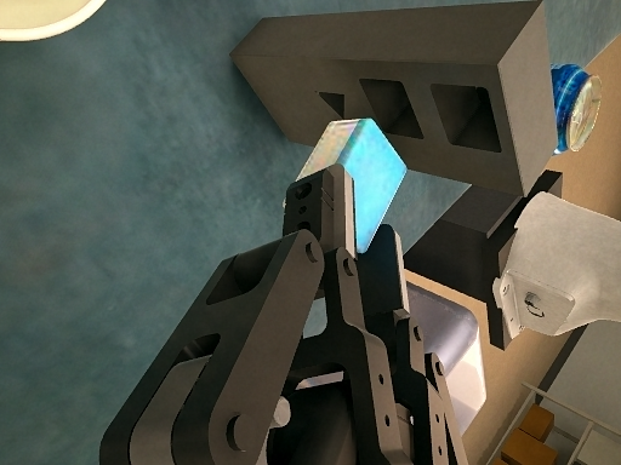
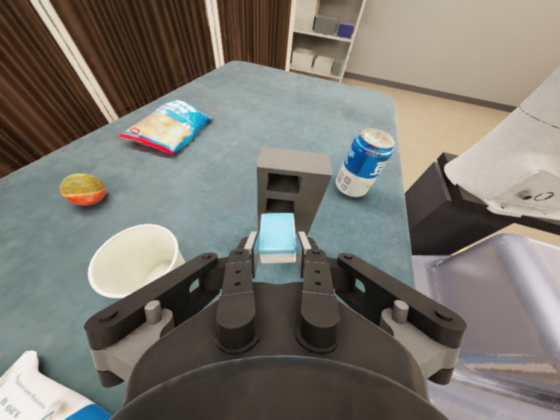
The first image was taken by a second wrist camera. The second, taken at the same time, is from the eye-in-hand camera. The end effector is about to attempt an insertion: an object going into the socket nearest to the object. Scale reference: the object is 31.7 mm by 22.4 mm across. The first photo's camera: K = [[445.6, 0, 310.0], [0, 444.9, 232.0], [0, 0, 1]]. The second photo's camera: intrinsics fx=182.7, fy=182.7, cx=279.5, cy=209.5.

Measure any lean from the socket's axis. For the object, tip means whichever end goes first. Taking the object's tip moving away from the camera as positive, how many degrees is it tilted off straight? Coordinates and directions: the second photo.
7°
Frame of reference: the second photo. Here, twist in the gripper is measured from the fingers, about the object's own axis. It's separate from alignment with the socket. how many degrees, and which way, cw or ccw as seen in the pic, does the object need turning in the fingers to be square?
3° cw
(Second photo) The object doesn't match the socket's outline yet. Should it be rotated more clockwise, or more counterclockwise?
It should be rotated more clockwise.
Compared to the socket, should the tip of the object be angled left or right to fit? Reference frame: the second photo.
Right.
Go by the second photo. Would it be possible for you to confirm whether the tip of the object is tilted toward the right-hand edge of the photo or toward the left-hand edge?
It is tilted toward the left-hand edge.
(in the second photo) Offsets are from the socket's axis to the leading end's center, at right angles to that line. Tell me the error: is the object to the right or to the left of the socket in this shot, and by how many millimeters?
To the left, 1.8 millimeters
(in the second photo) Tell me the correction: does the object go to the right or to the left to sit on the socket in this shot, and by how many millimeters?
To the right, 1.8 millimeters
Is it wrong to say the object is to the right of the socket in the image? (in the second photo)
Yes
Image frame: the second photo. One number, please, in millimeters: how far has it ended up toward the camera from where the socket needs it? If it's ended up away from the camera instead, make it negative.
+4.2 mm
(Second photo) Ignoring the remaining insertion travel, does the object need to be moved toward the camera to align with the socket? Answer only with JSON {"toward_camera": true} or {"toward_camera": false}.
{"toward_camera": false}
